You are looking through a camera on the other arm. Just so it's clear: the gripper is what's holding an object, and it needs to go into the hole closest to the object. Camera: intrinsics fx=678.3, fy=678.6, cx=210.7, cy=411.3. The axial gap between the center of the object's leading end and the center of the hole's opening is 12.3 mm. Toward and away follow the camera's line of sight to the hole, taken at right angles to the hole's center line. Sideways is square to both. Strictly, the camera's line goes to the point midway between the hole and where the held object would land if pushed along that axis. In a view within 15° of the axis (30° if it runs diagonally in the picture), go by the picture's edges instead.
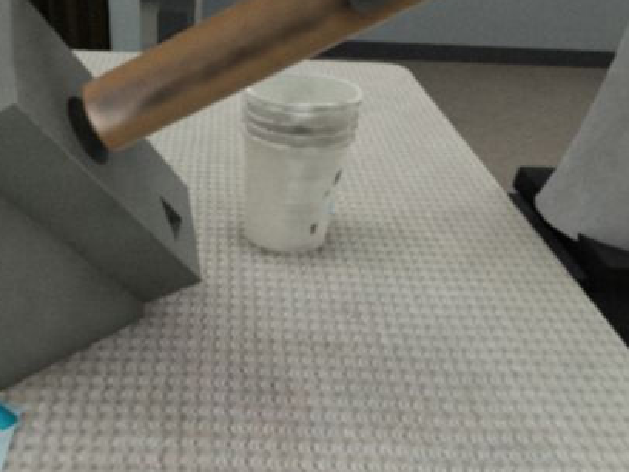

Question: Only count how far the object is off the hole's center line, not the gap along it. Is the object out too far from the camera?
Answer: No

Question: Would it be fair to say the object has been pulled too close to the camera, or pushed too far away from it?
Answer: pulled

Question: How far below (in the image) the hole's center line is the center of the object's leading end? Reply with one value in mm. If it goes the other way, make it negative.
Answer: -2

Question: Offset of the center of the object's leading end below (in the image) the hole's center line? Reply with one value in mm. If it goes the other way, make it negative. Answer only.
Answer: -2
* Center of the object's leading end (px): [100, 118]
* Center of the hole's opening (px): [88, 131]
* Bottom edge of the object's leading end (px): [115, 151]
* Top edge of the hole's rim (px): [71, 96]
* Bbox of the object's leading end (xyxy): [80, 84, 118, 152]
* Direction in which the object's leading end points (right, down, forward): [-0.89, 0.27, 0.36]
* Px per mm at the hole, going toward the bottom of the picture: 2.4
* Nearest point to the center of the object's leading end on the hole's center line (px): [111, 119]
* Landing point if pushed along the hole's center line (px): [76, 131]
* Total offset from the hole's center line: 13 mm
